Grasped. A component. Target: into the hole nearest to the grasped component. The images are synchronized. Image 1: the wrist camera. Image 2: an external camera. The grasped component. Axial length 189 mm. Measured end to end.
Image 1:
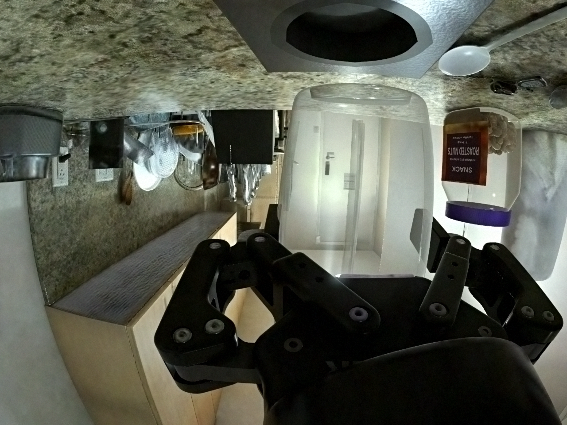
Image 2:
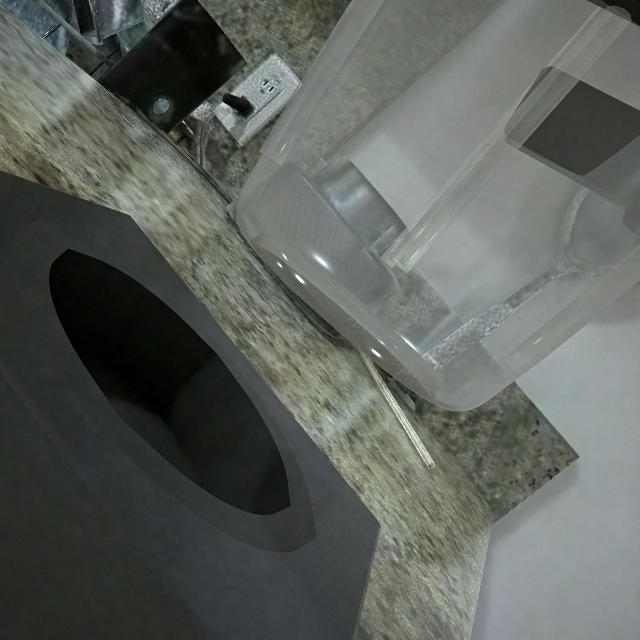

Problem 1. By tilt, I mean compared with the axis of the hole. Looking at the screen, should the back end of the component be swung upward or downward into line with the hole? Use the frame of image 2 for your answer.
downward

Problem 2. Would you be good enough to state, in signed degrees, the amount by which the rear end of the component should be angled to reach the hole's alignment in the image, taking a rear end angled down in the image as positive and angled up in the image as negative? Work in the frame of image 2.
+8°

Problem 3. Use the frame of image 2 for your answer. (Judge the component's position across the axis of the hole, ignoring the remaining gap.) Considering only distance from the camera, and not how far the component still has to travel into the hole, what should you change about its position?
Move it farther from the camera

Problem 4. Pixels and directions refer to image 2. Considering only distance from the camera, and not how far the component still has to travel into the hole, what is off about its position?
It is too close to the camera

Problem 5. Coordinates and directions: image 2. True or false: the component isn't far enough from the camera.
True

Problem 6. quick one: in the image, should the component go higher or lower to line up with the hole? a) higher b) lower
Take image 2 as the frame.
a
